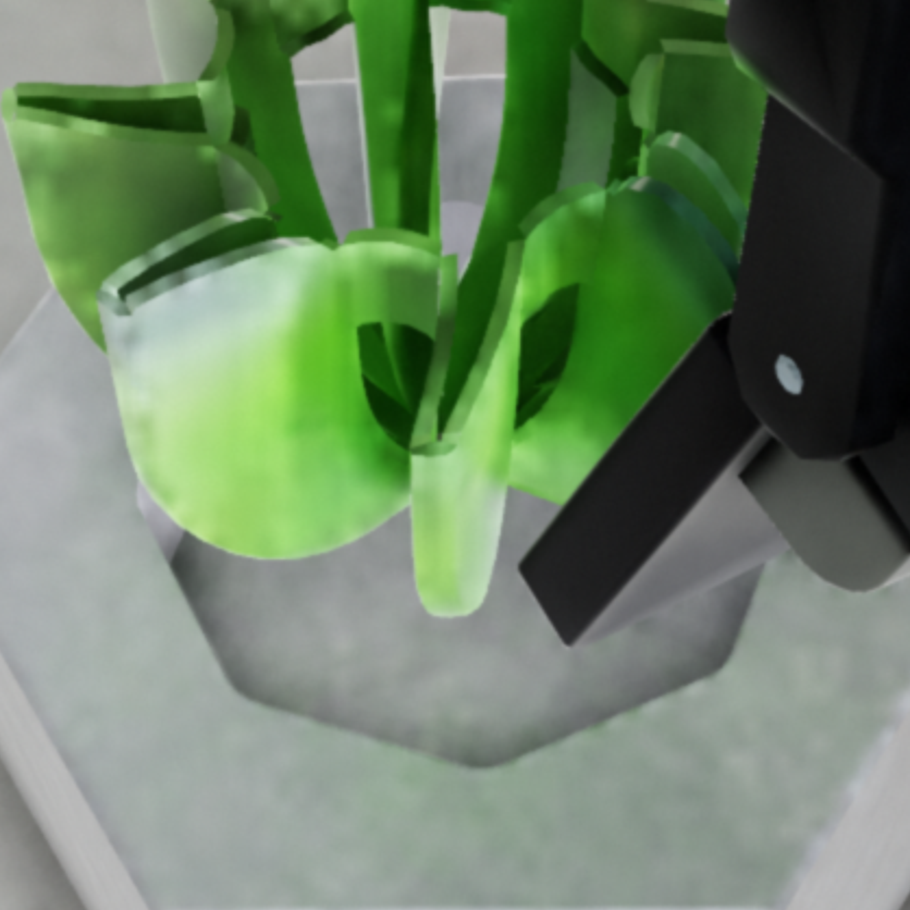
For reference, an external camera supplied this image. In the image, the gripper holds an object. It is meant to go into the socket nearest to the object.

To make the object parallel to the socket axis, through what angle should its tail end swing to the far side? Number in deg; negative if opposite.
-1.6
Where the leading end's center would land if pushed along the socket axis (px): (446,498)
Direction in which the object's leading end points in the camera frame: [0.14, 0.54, 0.83]
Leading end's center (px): (441,442)
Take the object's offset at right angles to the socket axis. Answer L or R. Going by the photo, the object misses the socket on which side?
L
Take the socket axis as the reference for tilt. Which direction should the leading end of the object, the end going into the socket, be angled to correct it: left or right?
right
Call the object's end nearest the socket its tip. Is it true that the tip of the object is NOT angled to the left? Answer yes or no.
no
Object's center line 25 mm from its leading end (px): (435,256)
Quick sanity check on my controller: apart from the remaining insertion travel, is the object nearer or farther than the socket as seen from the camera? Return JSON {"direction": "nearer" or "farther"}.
{"direction": "nearer"}
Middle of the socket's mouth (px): (465,474)
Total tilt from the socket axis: 2.4 degrees
